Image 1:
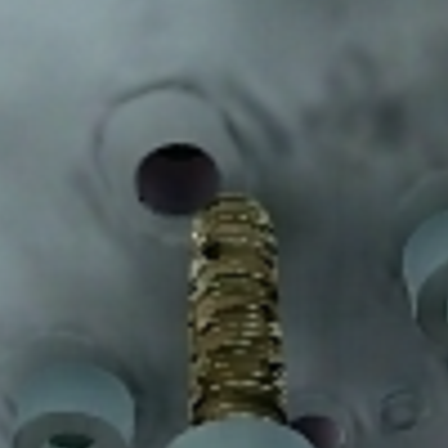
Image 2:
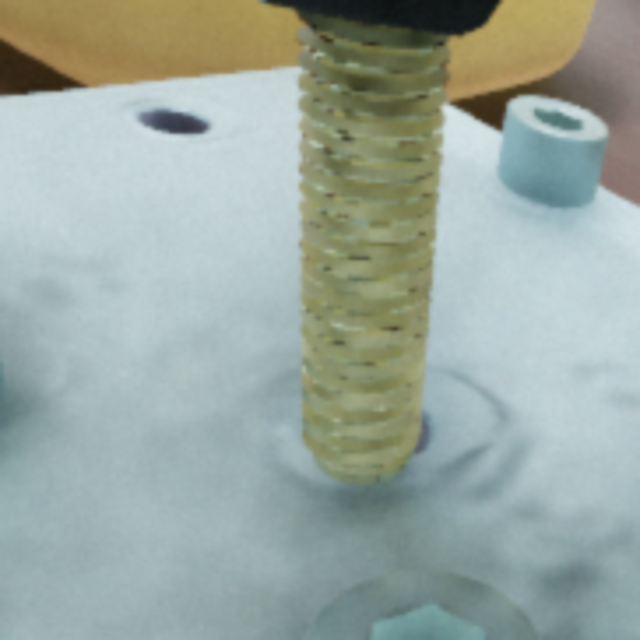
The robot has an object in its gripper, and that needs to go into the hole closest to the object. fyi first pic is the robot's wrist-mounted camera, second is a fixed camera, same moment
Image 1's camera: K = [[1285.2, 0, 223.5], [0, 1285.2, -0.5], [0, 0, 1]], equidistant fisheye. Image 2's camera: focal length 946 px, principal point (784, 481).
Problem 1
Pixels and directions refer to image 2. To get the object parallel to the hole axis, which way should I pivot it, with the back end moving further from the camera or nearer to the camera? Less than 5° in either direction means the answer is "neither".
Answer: neither

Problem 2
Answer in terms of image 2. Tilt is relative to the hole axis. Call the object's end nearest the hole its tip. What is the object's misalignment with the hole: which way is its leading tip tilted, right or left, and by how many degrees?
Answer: Right, 2.1 degrees

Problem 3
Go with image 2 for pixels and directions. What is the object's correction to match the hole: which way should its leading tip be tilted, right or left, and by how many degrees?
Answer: Left, 2.1 degrees

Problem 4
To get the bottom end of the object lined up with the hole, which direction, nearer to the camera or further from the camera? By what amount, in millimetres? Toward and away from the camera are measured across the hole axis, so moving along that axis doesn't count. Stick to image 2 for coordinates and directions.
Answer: 6 mm further

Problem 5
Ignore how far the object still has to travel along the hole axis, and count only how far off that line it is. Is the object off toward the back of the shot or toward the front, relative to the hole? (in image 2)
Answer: Toward the front
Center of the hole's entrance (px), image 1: (178, 181)
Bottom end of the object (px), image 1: (234, 218)
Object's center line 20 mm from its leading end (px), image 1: (237, 346)
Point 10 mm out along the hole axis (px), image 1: (176, 235)
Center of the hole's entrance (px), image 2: (378, 426)
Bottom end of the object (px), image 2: (364, 459)
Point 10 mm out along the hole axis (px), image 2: (388, 320)
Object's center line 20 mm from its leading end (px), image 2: (373, 212)
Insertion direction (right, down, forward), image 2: [-0.32, 0.75, 0.57]
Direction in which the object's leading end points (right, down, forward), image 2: [-0.29, 0.75, 0.59]
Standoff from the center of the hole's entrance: 2 mm
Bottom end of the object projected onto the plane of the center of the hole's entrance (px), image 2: (363, 475)
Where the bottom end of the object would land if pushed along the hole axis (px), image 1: (233, 210)

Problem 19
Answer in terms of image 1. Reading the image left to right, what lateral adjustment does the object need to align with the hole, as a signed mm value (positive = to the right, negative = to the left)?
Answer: -5 mm

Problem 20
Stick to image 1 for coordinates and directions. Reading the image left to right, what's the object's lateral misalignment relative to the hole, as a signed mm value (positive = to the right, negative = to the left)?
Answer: +5 mm
